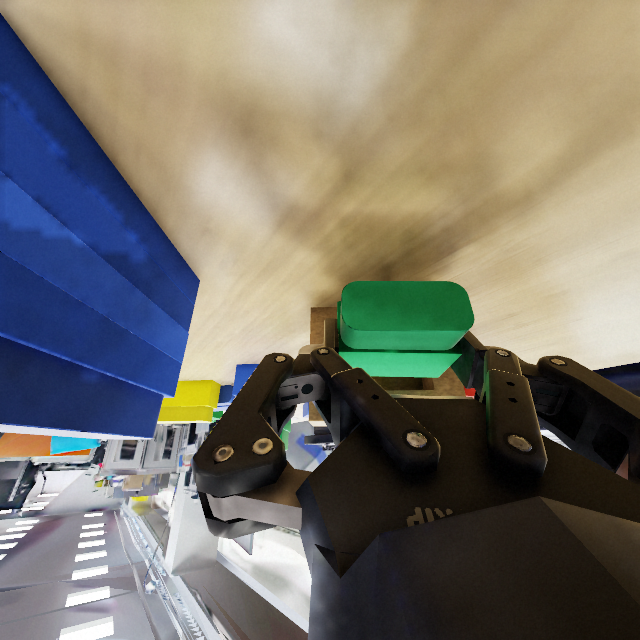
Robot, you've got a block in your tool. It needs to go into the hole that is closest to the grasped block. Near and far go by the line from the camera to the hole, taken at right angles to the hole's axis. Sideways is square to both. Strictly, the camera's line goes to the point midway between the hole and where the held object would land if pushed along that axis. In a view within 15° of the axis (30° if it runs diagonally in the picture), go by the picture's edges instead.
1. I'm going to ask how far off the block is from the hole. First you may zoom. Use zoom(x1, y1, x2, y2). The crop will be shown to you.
zoom(270, 260, 460, 450)
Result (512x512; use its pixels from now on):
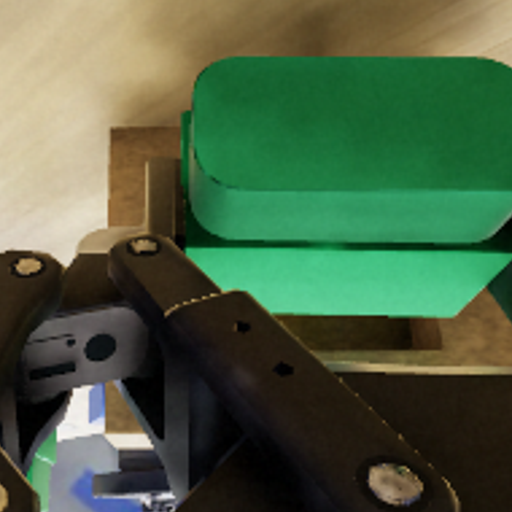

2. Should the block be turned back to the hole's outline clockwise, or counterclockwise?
counterclockwise

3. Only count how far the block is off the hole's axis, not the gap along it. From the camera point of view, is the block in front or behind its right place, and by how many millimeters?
Behind, 4.0 mm

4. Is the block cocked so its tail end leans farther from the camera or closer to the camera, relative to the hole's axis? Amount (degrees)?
farther, 4°
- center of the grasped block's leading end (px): (310, 251)
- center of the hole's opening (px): (302, 286)
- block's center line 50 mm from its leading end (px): (355, 145)
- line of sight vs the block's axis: 25°
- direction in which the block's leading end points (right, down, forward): [0.04, 0.50, 0.87]
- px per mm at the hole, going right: 4.0
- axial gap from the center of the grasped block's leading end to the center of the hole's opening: 14.7 mm
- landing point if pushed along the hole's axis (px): (301, 270)
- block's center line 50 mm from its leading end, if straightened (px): (351, 159)
